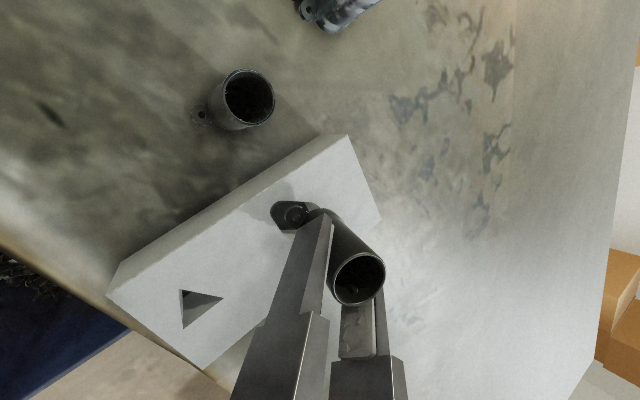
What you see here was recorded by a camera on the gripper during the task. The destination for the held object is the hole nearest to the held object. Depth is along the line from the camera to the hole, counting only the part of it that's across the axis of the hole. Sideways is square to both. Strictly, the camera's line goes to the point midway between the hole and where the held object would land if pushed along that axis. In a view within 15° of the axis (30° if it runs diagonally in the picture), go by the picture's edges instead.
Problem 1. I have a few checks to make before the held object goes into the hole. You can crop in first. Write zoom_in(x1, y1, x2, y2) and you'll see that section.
zoom_in(230, 160, 420, 350)
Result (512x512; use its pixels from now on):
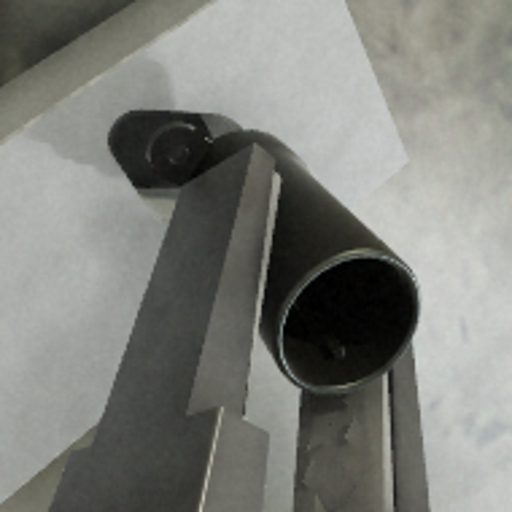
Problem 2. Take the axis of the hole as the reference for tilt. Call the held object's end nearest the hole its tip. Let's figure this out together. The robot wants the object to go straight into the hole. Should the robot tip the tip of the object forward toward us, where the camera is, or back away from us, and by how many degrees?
Forward toward us, 6 degrees.
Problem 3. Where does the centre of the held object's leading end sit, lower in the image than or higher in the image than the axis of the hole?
Higher
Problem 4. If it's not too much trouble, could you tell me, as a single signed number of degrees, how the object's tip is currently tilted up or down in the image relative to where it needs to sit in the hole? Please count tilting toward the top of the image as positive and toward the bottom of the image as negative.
+8°
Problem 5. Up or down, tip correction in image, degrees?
Down 8°
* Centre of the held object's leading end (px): (241, 189)
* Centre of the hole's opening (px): (200, 172)
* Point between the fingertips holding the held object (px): (296, 230)
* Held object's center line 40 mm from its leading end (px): (334, 305)
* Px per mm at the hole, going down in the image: 4.8
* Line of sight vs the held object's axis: 30°
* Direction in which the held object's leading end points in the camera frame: [-0.31, -0.28, 0.91]
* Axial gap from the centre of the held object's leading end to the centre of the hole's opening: 16.4 mm
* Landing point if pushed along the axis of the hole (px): (204, 163)
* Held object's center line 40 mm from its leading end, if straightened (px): (379, 285)
